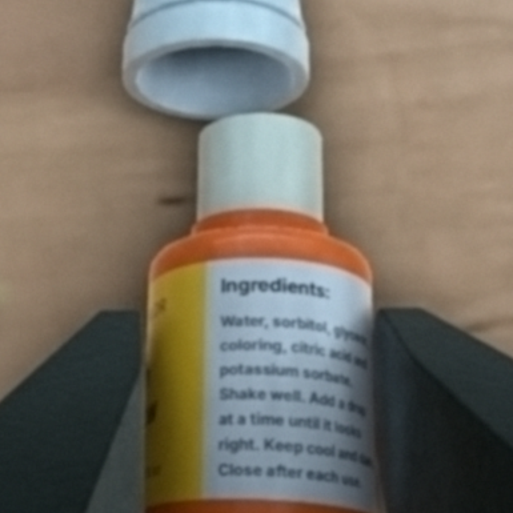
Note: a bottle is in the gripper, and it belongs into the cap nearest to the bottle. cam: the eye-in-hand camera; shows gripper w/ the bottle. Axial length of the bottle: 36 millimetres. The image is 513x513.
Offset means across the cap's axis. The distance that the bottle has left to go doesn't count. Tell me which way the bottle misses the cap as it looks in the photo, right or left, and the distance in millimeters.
Right, 4.1 millimeters

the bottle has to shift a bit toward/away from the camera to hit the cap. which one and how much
away, 1.8 mm

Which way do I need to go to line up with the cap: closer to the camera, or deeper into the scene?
Deeper into the scene.

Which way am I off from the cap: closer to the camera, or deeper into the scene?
Closer to the camera.
